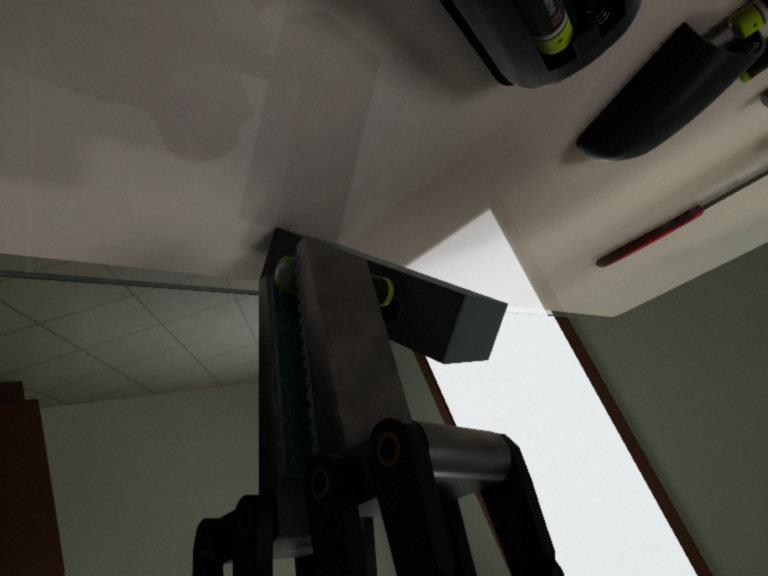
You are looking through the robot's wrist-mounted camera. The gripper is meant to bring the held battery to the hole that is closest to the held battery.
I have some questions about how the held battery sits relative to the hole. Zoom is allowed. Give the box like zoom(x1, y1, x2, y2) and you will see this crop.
zoom(340, 230, 460, 350)
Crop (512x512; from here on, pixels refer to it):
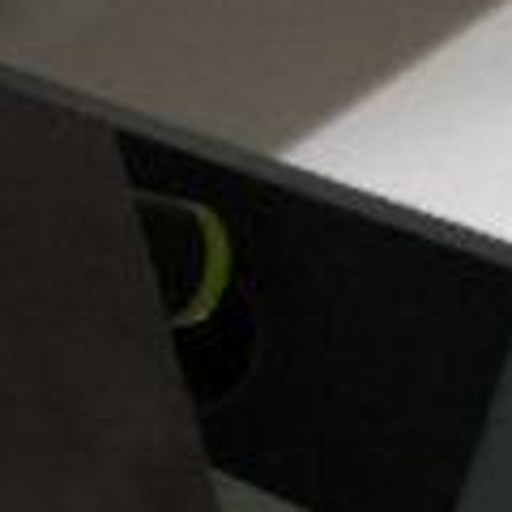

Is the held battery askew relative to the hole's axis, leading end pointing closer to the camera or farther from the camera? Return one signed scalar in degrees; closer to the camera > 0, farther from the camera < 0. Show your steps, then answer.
Leading end at (187, 265)
10 mm back along its center line: (102, 249)
If it were straight, that would be at (121, 254)
The difference has a component of 21.5 px farther from the camera
At about 10.4 px/mm, that's 21.5 / 10.4 = 2.1 mm
Its back end leans asin(2.1 / 10) = 12° that way, so its leading end points closer to the camera
Answer: 12

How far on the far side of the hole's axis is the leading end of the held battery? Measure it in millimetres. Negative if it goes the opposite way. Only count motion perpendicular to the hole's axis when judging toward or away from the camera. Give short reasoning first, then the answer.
Leading end at (187, 265), hole at (198, 339)
Gap along the axis ≈ 3.3 mm
Pushed straight in, it lands at (208, 268)
Its miss has a component of 0.4 px closer to the camera
Scale that way ≈ 10.07 px/mm
Offset = 0.4 / 10.07 = 0.0 mm
Answer: 0.0
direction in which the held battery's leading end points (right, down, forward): [0.69, 0.13, 0.72]
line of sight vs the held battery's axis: 44 degrees
